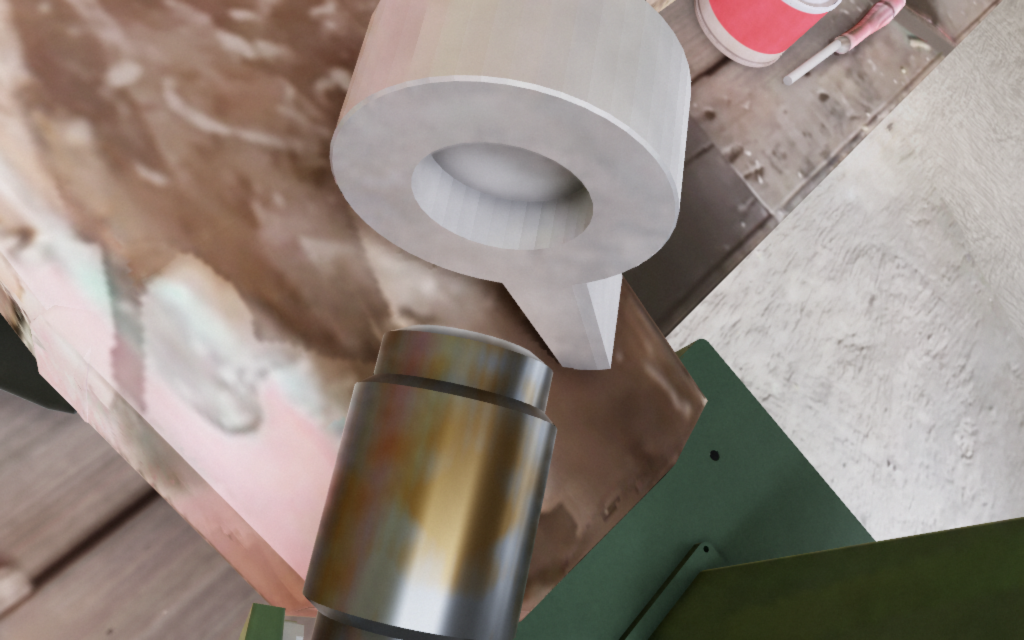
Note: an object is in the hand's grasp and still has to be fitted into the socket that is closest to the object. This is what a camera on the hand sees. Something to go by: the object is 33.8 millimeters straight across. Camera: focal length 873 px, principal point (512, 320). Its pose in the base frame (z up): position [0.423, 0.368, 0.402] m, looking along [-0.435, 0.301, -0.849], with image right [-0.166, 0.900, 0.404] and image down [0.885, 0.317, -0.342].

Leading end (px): (470, 343)
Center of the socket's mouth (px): (501, 200)
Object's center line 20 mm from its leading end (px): (444, 461)
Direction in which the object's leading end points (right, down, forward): [0.21, -0.95, 0.21]
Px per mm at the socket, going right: 5.3

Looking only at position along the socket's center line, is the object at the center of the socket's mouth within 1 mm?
No
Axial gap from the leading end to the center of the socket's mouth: 32.3 mm
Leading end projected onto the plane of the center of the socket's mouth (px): (503, 186)
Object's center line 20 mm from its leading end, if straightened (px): (447, 457)

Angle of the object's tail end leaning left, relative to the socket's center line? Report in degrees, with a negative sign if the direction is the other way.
1.0

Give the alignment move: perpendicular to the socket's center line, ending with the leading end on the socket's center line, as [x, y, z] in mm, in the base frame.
[0.0, 1.6, -4.5]

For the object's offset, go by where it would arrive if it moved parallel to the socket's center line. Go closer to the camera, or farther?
Farther.

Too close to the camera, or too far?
Too close.

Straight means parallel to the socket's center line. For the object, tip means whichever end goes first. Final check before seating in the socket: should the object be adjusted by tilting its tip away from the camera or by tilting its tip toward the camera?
It should be adjusted by tilting its tip 13.5° away from the camera.

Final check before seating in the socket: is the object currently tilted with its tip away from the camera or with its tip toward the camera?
It is tilted with its tip 13.5° toward the camera.

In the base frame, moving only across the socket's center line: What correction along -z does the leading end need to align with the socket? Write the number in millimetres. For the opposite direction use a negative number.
4.5

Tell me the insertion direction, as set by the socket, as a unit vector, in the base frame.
[-1.00, 0.00, 0.00]
